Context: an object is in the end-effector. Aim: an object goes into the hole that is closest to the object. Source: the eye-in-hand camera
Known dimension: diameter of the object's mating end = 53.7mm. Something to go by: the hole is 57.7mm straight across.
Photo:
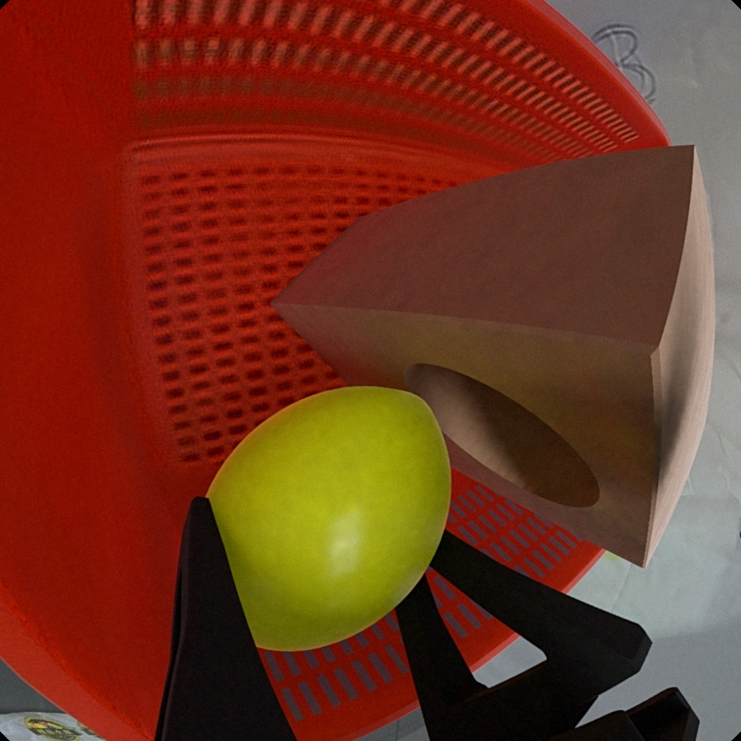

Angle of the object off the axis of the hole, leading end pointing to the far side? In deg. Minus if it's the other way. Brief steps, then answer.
If it were straight, the object would be seen about 76° from end-on
It's seen about 77° from end-on
Its back end leans 77 - 76 = 1° to the far side, so its leading end points to the near side
So: -1
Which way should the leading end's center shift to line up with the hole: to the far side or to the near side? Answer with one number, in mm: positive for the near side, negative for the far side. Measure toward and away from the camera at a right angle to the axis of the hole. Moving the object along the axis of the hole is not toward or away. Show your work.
Leading end at (421, 399), hole at (495, 443)
Gap along the axis ≈ 2.2 mm
Pushed straight in, it lands at (426, 392)
Its miss has a component of 0.6 px to the far side
Scale that way ≈ 1.1 px/mm
Offset = 0.6 / 1.1 = 0.5 mm
So: 0.5
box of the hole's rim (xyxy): [404, 363, 599, 507]
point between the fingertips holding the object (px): (308, 519)
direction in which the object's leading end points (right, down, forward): [0.63, -0.75, 0.20]
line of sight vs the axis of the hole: 74°
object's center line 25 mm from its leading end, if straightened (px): (357, 477)
